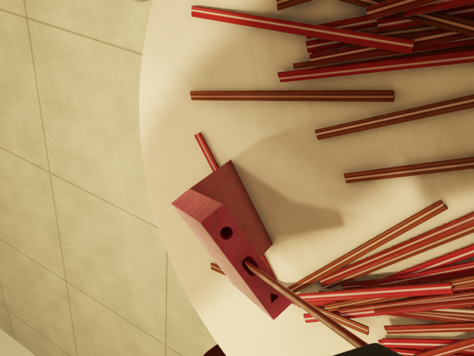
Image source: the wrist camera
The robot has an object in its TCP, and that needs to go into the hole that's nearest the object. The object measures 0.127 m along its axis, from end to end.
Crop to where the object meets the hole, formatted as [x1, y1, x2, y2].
[200, 200, 300, 300]
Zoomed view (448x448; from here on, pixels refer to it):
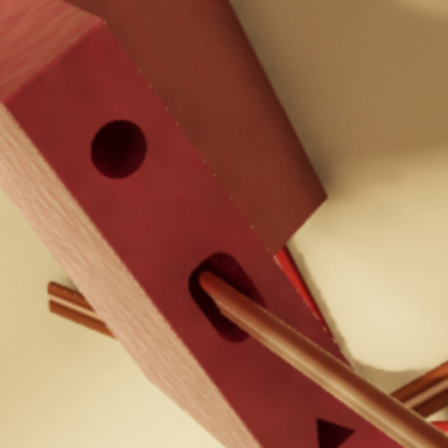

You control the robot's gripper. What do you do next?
Swing the object's tail end 5° to the right and 4° toward the bottom of the picture, pivoting on its leading end. Shift the object 0.44 cm to the right and 0.30 cm toward the bottom of the picture. Then push it straight in.
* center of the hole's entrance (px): (228, 297)
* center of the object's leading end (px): (218, 294)
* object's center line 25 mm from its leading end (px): (303, 354)
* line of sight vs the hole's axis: 29°
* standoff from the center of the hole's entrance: 0.74 cm
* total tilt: 6°
